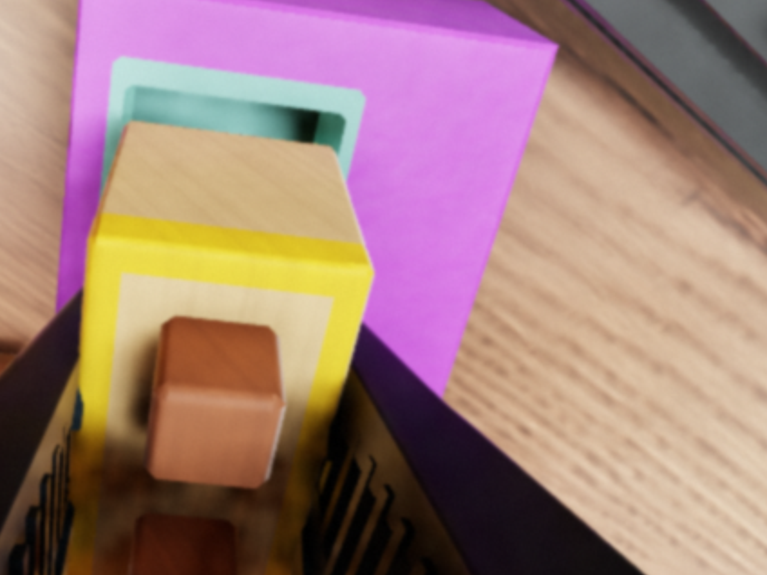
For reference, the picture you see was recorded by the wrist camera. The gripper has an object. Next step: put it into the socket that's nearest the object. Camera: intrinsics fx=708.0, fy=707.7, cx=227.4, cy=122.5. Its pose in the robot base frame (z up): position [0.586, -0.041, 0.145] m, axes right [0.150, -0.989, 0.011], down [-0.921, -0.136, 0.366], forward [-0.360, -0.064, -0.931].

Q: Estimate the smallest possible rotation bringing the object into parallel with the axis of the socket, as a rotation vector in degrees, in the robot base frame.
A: [0, 2, 0]
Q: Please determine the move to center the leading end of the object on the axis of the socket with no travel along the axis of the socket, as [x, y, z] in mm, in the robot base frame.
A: [-0.6, -0.6, 0.0]
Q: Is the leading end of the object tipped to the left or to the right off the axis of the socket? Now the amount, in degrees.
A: 0°
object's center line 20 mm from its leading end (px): (200, 394)
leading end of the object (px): (204, 303)
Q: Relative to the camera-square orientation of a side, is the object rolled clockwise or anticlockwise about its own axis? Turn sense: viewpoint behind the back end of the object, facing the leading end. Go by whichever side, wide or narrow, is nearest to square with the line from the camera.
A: clockwise
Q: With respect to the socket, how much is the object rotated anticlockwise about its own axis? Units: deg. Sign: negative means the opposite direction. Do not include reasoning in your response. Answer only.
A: 0
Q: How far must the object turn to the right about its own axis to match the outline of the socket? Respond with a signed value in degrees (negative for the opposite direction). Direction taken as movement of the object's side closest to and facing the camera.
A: 0
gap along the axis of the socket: 8 mm
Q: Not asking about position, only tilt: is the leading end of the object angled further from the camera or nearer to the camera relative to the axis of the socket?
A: nearer
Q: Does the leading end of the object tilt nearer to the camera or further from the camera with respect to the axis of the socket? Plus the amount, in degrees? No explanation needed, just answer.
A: 2° nearer
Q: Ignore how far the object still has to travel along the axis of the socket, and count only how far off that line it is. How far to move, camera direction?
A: 1 mm away from the camera.
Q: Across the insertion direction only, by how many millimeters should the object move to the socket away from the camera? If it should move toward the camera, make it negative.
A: +1 mm
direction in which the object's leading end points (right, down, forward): [0.00, -0.40, 0.91]
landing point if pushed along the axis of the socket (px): (205, 274)
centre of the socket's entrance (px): (207, 278)
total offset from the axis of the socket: 1 mm
